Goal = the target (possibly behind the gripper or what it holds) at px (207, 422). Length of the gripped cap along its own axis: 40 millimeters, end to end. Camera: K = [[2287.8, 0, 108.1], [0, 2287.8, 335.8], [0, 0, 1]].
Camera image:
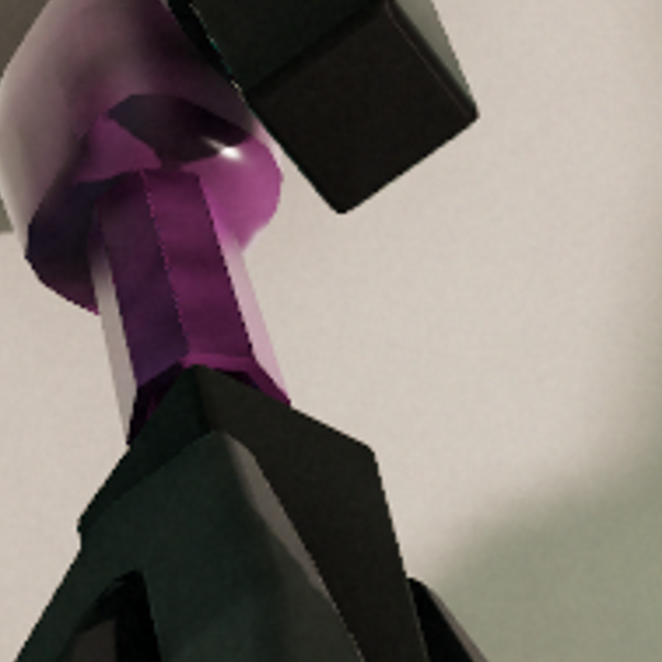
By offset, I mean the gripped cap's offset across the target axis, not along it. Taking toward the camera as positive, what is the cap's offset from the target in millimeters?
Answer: -1.5 mm
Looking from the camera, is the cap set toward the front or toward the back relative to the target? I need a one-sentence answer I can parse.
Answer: It is set toward the back.
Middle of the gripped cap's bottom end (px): (225, 490)
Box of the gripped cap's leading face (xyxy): [70, 358, 381, 613]
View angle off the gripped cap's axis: 35 degrees
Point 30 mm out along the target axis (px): (261, 626)
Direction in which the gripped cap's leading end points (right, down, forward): [-0.10, -0.50, 0.86]
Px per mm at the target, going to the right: 11.2
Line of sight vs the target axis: 33 degrees
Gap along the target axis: 8.7 mm
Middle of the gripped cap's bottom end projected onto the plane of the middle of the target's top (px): (211, 436)
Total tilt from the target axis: 0 degrees
